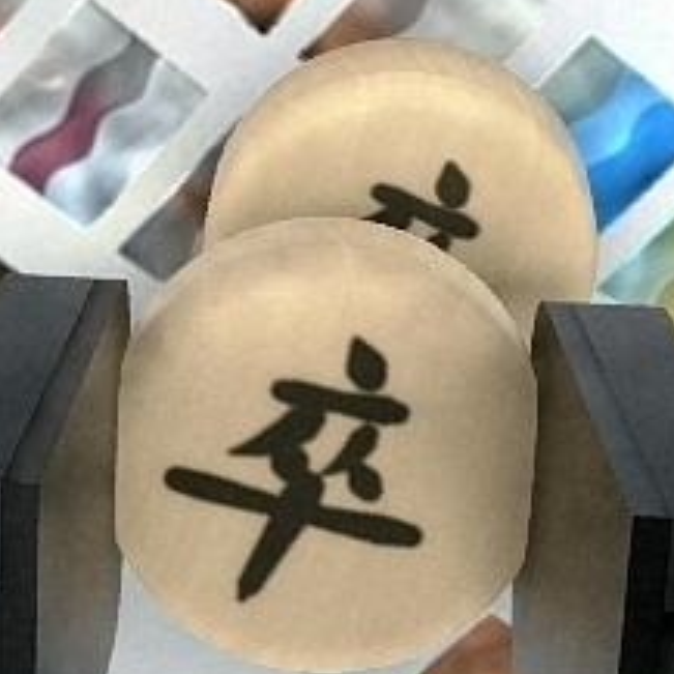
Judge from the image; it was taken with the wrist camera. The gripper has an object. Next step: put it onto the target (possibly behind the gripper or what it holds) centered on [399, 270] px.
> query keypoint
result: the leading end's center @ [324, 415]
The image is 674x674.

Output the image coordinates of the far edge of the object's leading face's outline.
[319, 609]
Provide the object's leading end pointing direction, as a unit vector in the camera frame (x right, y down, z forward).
[0.04, -0.28, 0.96]
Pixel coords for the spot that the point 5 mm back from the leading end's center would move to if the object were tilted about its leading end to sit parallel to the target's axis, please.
[321, 458]
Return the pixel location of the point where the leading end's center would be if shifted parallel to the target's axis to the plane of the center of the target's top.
[330, 328]
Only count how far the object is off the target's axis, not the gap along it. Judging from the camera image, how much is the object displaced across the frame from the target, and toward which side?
4.3 mm toward the left
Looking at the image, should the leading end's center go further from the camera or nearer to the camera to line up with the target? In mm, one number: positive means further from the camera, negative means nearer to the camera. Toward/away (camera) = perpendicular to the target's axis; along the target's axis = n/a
-4.4
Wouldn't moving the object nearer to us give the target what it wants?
Yes
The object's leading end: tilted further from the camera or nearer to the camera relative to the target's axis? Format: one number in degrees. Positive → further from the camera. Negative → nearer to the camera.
+10
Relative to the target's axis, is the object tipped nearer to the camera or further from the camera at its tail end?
nearer
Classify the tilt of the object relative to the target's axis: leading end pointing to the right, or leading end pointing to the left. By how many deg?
left, 1 degree
